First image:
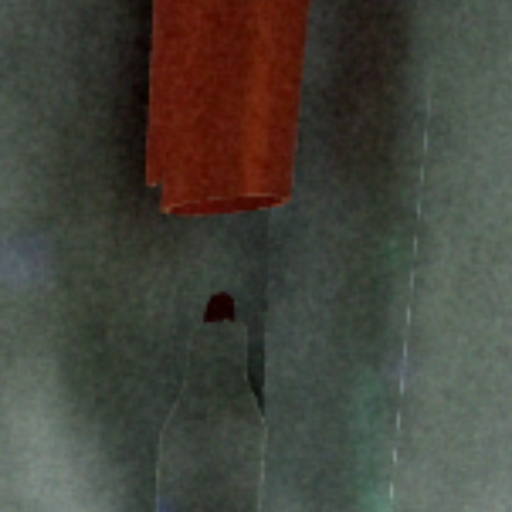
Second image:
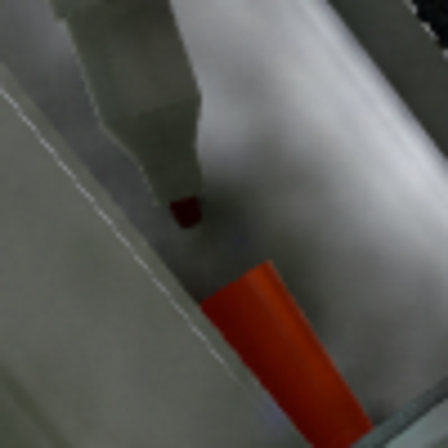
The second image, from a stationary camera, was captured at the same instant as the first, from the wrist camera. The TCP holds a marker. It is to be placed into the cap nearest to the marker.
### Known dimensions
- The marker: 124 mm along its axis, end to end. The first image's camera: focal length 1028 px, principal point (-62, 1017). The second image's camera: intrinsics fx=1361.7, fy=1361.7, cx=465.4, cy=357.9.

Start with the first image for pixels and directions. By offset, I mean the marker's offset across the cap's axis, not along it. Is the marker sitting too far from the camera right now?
No
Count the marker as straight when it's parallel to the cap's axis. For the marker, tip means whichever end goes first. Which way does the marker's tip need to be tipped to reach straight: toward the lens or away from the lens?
Toward the lens, by 16°.
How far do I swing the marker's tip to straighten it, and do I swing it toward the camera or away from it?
16°, toward the camera
